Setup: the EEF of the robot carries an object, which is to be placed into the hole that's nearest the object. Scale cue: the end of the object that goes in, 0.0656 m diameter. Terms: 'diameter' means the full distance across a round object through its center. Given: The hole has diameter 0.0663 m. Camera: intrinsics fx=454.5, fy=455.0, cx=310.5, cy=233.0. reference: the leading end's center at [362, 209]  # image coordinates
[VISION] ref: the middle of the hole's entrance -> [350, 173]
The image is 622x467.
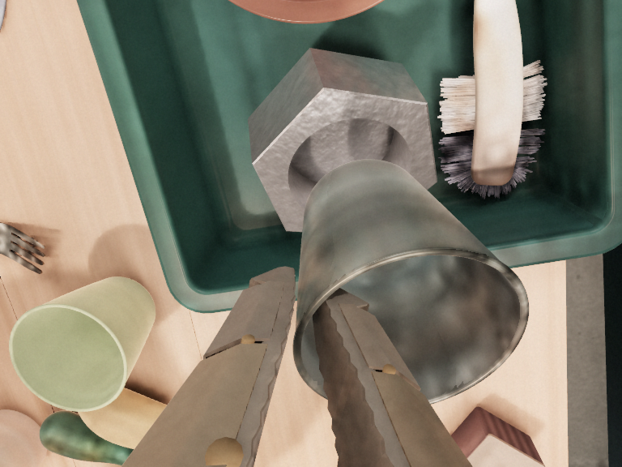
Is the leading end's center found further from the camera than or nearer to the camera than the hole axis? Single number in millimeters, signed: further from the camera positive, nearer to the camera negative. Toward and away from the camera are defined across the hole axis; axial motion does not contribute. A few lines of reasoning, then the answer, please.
Leading end at [362, 209], hole at [350, 173]
Gap along the axis ≈ 31.3 mm
Pushed straight in, it lands at [348, 169]
Its miss has a component of 4.6 px nearer to the camera
Scale that way ≈ 1.48 px/mm
Offset = 4.6 / 1.48 = 3.1 mm
=> -3.1
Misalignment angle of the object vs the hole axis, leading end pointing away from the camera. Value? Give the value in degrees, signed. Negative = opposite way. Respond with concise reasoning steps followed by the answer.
If it were straight, the object would be seen about 44° from end-on
It's seen about 36° from end-on
Its tail end leans 44 - 36 = 8° nearer to the camera, so its leading end points further from the camera
=> 8
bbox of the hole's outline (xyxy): [288, 118, 410, 219]
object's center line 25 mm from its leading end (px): [373, 241]
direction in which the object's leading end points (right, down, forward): [-0.11, -0.59, 0.80]
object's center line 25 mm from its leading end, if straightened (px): [375, 247]
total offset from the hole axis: 3.1 mm
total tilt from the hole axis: 9 degrees
